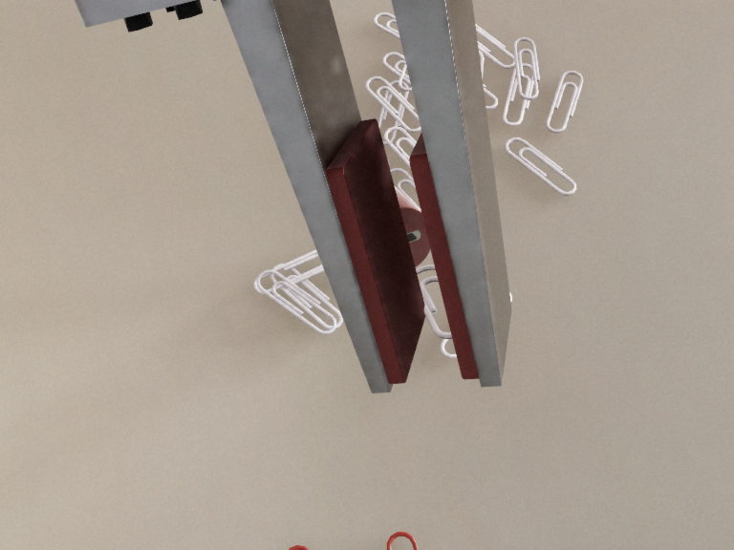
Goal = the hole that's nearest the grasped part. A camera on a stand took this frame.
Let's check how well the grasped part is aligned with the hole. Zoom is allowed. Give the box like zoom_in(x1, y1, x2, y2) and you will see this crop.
zoom_in(330, 150, 490, 310)
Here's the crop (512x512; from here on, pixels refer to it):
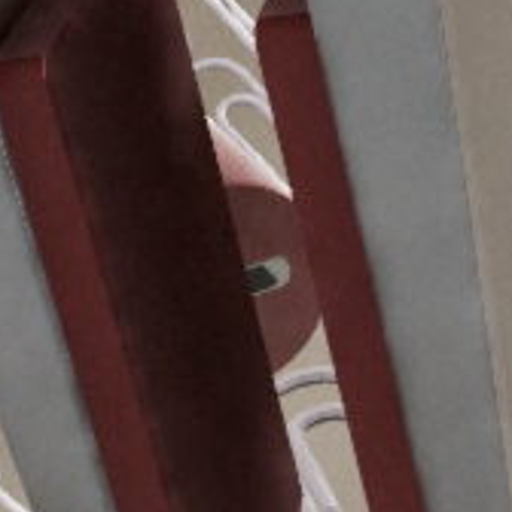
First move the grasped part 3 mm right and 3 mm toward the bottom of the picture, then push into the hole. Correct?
Not yet. Tilt the grasped part's back end 7° right, pivoting on its leading end. Then make that move, and push it straight in.
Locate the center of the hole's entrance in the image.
(224, 291)
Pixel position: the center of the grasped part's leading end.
(296, 375)
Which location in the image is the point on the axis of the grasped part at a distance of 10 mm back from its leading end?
(331, 439)
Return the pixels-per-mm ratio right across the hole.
12.3
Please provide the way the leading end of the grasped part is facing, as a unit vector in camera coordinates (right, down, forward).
[-0.16, -0.43, 0.89]
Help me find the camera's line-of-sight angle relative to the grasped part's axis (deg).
28°
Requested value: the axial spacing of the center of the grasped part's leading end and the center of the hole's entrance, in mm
23 mm
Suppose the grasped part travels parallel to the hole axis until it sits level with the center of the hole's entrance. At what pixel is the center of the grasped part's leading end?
(193, 260)
